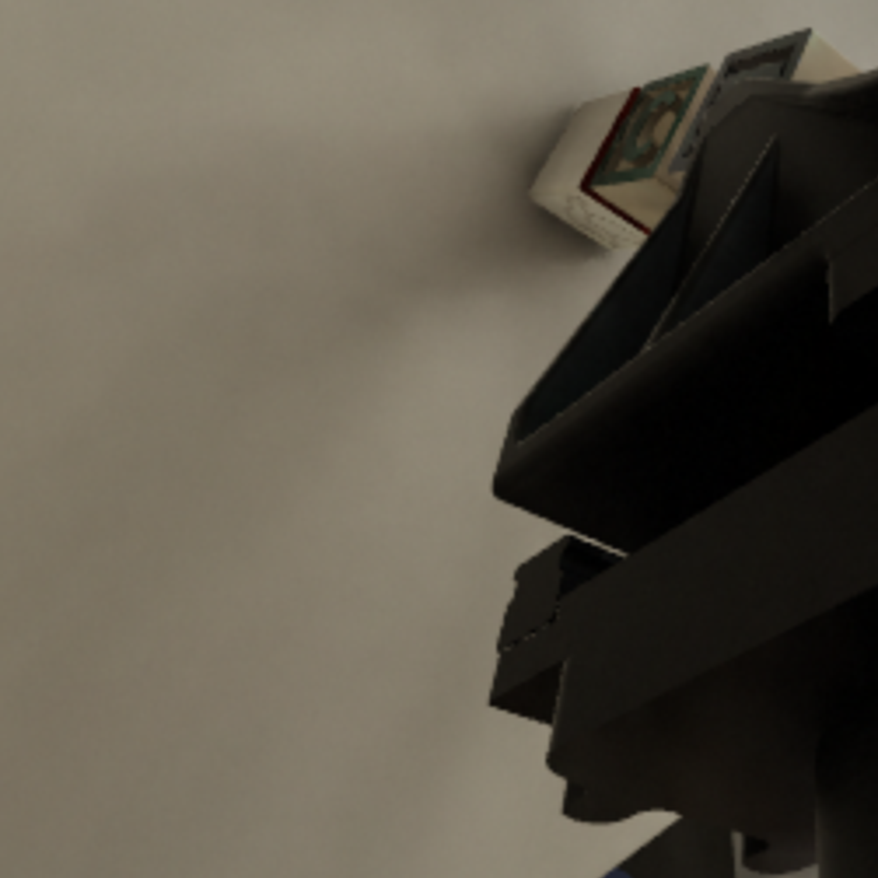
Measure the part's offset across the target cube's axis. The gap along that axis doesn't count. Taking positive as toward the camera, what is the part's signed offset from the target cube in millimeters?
+2.4 mm
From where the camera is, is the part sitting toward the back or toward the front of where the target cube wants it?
front
